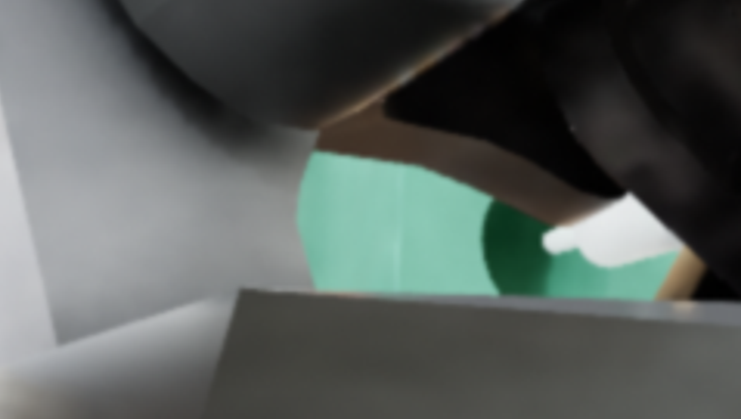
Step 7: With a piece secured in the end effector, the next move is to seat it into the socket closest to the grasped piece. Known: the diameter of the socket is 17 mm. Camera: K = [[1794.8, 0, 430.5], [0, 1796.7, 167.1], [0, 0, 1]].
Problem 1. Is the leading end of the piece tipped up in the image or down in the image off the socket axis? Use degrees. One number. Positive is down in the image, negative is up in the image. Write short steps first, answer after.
Leading end at (547, 244)
10 mm back along its center line: (604, 226)
If it were straight, that would be at (604, 219)
The difference has a component of 6.8 px down in the image
At about 10.01 px/mm, that's 6.8 / 10.01 = 0.7 mm
Its back end leans asin(0.7 / 10) = 4° that way, so its leading end points up in the image
Answer: -4

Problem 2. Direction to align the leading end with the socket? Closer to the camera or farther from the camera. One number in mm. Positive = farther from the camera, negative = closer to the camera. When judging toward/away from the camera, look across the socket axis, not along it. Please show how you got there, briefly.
Leading end at (547, 244), socket at (547, 251)
Gap along the axis ≈ 5.4 mm
Pushed straight in, it lands at (518, 256)
Its miss has a component of 28.4 px closer to the camera
Scale that way ≈ 7.3 px/mm
Offset = 28.4 / 7.3 = 3.9 mm
Answer: 3.9

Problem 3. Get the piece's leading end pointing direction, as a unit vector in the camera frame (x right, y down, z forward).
[-0.51, 0.21, 0.83]

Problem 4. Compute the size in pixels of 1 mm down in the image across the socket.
9.3

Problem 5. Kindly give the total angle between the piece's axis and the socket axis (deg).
5°
